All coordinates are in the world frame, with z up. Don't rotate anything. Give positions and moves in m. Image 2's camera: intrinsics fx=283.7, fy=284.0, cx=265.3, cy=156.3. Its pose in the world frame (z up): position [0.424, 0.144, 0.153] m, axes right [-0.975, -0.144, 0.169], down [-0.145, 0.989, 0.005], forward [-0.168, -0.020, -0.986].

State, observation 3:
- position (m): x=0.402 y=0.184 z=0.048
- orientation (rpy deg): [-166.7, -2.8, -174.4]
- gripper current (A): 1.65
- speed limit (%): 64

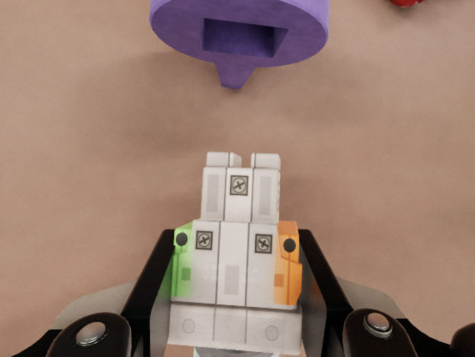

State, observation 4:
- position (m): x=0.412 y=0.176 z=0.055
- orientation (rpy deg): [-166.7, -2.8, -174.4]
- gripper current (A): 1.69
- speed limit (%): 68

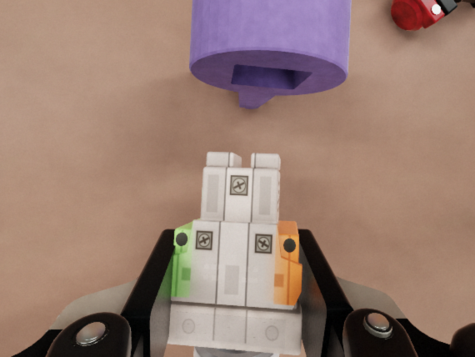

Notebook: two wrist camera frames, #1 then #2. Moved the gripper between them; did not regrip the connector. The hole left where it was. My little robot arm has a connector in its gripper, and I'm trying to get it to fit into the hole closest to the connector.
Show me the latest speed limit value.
68%
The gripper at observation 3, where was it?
x=0.402 y=0.184 z=0.048
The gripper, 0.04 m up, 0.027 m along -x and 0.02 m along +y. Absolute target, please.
x=0.385 y=0.196 z=0.095
